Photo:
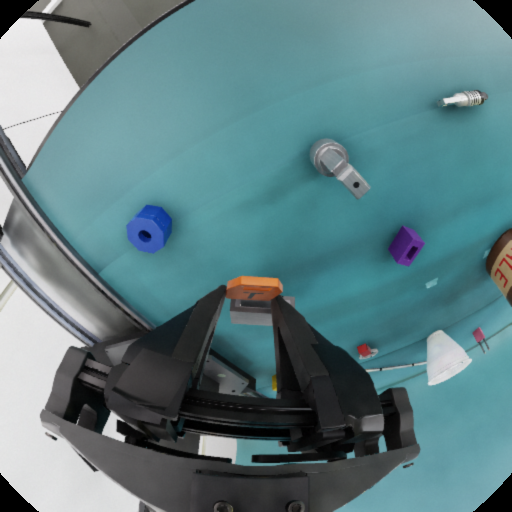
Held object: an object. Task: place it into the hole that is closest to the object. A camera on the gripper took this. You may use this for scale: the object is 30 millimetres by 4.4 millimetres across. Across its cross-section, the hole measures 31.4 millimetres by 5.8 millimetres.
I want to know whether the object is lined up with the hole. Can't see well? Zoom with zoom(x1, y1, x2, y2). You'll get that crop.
zoom(190, 210, 320, 340)
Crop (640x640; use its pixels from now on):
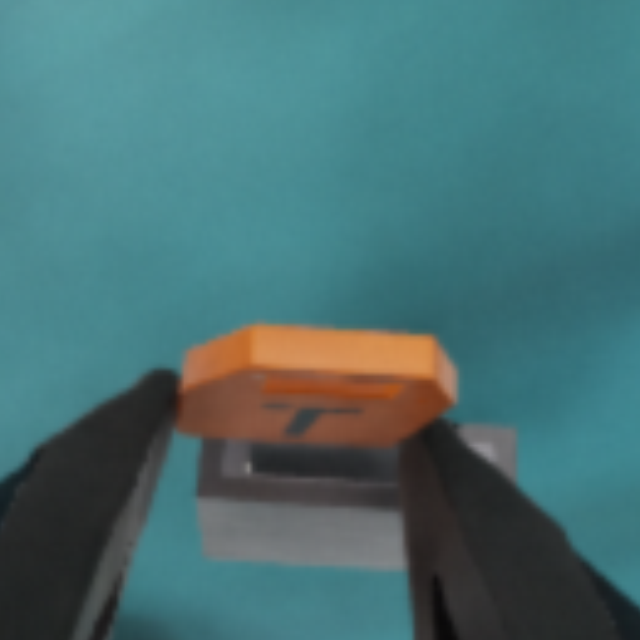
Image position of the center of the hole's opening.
(360, 461)
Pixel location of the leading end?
(285, 426)
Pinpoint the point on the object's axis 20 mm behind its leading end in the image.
(305, 401)
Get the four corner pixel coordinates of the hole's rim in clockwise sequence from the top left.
(250, 434), (469, 447), (469, 486), (248, 473)
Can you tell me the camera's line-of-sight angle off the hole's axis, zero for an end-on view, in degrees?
17
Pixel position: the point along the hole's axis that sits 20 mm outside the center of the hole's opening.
(377, 418)
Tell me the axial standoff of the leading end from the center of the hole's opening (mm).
4.6
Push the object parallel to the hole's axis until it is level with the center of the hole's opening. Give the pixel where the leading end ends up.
(284, 436)
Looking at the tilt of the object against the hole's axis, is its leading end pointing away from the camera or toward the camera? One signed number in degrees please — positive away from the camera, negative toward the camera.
7
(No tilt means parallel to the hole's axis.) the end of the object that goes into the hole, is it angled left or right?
left
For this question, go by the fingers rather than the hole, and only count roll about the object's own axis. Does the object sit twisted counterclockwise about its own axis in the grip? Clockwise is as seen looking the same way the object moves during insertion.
yes
